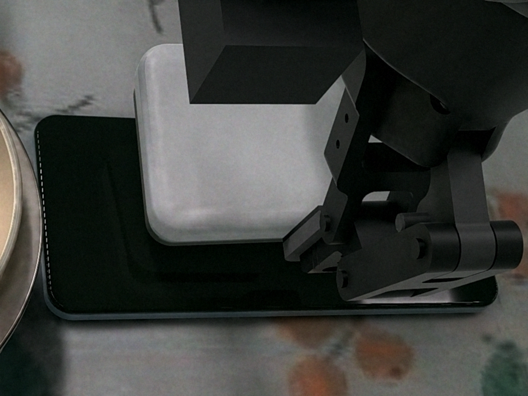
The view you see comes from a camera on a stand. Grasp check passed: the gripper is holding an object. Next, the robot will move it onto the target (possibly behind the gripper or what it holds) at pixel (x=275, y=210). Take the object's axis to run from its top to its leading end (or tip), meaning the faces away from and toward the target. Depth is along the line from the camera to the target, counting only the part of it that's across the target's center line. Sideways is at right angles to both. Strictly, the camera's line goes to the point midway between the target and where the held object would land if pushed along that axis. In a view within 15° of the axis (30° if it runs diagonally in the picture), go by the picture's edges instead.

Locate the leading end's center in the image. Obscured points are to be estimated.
(291, 156)
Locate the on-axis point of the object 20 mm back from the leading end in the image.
(310, 134)
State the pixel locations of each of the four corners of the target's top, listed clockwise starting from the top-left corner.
(31, 110), (455, 129), (506, 305), (48, 313)
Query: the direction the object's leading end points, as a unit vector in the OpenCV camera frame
[-0.29, 0.32, 0.90]
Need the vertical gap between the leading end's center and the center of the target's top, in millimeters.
18.1 mm
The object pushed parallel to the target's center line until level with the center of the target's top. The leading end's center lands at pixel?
(273, 184)
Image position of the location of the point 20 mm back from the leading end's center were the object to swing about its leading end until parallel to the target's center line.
(311, 123)
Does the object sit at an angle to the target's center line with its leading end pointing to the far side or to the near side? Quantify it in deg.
Far side, 11°
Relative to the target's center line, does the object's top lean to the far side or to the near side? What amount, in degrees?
Near side, 11°
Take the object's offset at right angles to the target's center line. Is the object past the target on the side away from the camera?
Yes
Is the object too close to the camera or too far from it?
Too far
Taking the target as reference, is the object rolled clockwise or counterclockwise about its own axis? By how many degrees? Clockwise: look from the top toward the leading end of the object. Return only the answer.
Counterclockwise, 1°
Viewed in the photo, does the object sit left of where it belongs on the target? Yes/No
Yes
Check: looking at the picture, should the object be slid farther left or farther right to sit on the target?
Farther right
